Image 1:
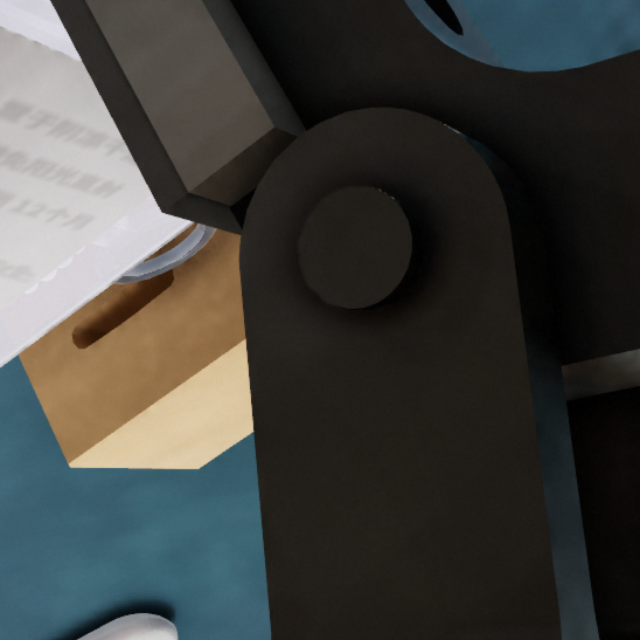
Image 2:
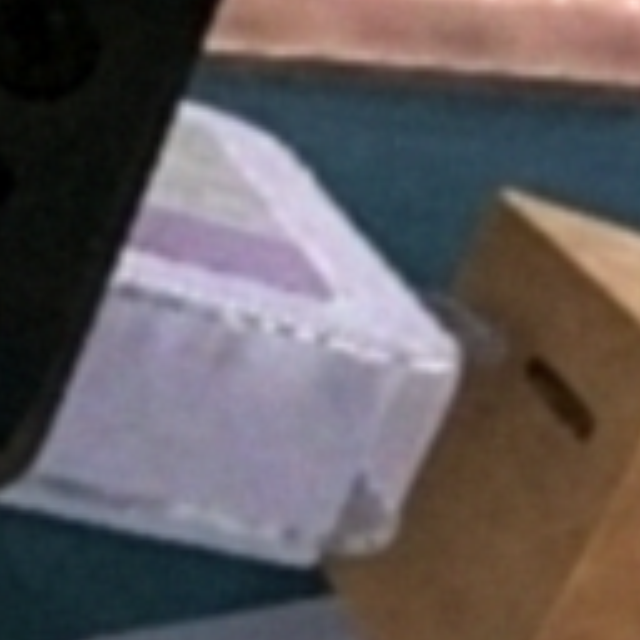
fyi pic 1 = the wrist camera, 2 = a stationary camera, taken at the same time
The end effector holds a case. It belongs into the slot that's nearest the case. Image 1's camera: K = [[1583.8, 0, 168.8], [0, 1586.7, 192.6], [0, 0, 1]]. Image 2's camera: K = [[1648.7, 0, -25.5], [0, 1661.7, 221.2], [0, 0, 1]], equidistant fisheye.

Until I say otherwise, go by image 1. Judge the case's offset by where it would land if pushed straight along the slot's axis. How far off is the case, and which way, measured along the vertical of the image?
6.7 mm toward the top
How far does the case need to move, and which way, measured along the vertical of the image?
6.7 mm toward the bottom
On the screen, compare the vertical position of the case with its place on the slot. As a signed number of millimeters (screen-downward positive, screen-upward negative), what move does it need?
+6.7 mm
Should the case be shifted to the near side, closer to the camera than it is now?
No
